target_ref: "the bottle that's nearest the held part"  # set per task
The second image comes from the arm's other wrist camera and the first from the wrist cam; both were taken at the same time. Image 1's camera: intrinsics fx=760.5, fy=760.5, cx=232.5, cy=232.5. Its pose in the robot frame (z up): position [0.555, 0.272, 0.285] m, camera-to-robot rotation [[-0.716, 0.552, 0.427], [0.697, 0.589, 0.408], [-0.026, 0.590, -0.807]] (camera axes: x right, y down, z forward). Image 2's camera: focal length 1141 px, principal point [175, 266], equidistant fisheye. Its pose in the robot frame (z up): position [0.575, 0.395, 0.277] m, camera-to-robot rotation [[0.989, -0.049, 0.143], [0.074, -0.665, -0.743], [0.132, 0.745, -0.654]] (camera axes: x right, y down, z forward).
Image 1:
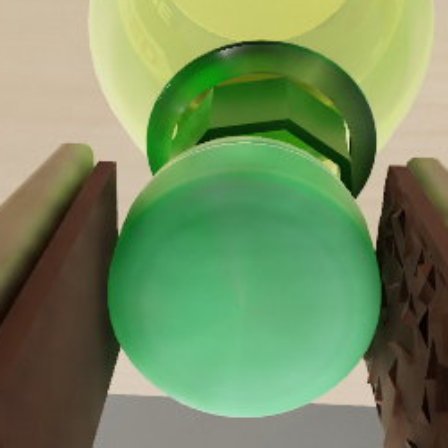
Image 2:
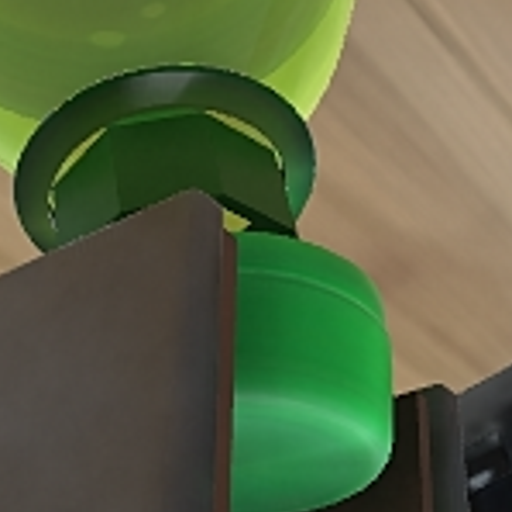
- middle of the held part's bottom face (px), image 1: [245, 250]
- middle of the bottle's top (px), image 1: [261, 204]
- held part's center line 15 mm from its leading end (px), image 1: [243, 309]
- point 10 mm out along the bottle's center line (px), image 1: [262, 252]
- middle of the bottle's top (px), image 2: [183, 284]
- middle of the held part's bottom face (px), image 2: [230, 317]
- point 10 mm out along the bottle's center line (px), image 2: [198, 366]
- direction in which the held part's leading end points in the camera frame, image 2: [0.04, -0.84, 0.54]
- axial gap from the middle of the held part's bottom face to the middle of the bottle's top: 5 mm
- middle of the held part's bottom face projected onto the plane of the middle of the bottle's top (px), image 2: [221, 275]
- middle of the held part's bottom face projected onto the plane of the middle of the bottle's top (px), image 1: [245, 225]
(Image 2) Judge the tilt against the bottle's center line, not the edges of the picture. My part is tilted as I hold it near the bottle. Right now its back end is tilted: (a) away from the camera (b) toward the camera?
a
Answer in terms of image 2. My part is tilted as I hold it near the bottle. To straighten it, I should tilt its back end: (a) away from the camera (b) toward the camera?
b
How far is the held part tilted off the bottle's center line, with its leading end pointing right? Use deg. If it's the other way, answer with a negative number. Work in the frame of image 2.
10.9
